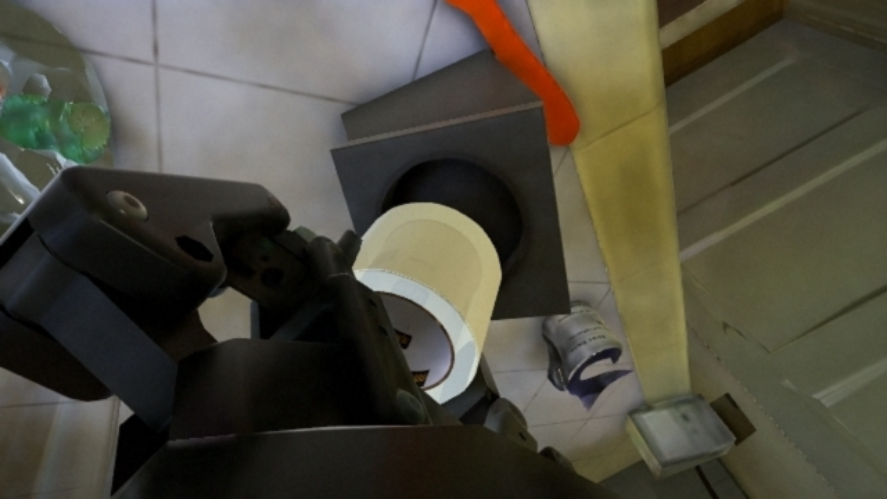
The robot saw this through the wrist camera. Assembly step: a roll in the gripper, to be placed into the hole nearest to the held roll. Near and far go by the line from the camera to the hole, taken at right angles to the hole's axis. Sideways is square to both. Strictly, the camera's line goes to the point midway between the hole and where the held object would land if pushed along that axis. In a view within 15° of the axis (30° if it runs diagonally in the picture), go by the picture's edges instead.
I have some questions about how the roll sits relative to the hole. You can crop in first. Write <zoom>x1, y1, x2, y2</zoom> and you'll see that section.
<zoom>290, 80, 630, 420</zoom>
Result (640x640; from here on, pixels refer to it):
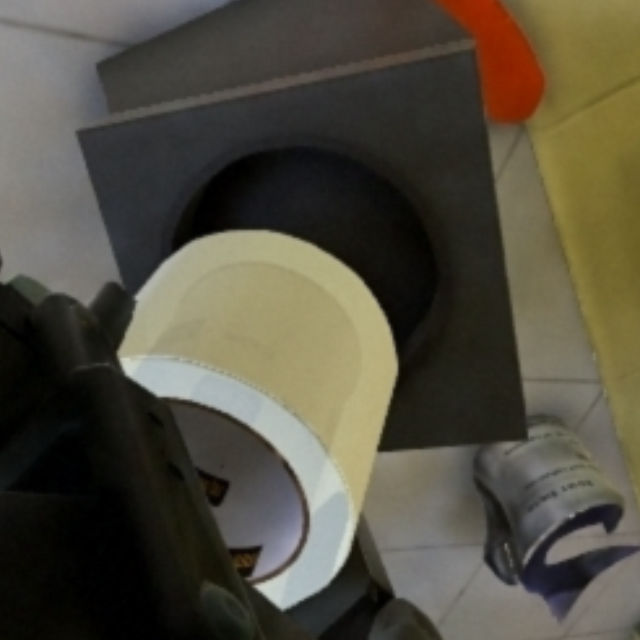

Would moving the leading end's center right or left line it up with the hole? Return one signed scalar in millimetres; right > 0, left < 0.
0.0

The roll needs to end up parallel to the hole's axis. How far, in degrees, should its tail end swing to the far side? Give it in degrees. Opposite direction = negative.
-8

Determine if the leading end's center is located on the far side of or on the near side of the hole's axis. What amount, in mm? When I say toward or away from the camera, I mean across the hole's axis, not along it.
14.9 mm to the far side

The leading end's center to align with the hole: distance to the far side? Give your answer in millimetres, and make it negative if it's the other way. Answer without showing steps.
-14.9

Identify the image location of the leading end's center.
(265, 349)

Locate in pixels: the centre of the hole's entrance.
(300, 281)

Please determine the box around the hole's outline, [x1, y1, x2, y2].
[171, 147, 438, 401]

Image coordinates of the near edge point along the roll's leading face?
(319, 245)

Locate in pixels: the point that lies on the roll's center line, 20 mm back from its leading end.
(238, 403)

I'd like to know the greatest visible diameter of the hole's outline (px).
272

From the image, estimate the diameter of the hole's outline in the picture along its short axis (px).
249

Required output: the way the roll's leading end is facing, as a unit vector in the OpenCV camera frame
[0.25, -0.51, 0.82]

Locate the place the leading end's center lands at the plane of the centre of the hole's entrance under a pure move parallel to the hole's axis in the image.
(272, 335)
